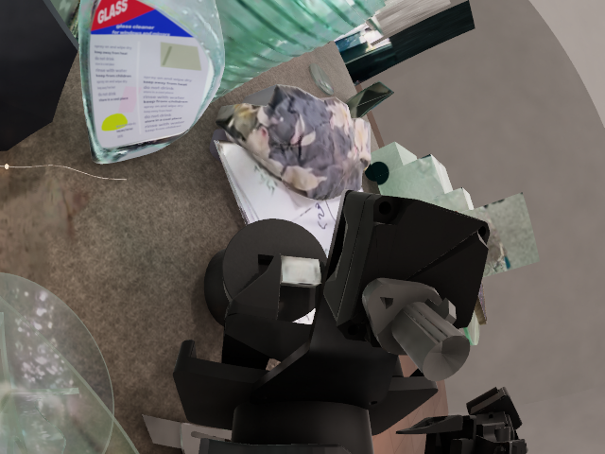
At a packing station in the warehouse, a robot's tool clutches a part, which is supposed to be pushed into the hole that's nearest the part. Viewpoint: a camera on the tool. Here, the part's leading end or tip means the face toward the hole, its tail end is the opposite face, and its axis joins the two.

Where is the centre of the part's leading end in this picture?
[296, 275]
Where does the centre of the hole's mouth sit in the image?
[277, 267]
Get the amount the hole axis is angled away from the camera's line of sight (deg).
18
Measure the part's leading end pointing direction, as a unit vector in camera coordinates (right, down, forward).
[-0.20, 0.37, 0.91]
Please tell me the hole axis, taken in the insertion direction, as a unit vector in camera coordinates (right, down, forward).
[-0.23, 0.40, 0.89]
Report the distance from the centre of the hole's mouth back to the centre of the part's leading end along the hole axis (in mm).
7
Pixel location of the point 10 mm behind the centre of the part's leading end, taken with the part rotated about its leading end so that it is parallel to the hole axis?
[299, 271]
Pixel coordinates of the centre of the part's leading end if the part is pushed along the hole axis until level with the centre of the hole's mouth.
[294, 278]
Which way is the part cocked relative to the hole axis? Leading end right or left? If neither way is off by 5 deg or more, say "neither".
neither
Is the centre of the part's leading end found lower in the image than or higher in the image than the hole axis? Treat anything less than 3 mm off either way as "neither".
Lower
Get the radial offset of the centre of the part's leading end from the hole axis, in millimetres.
14
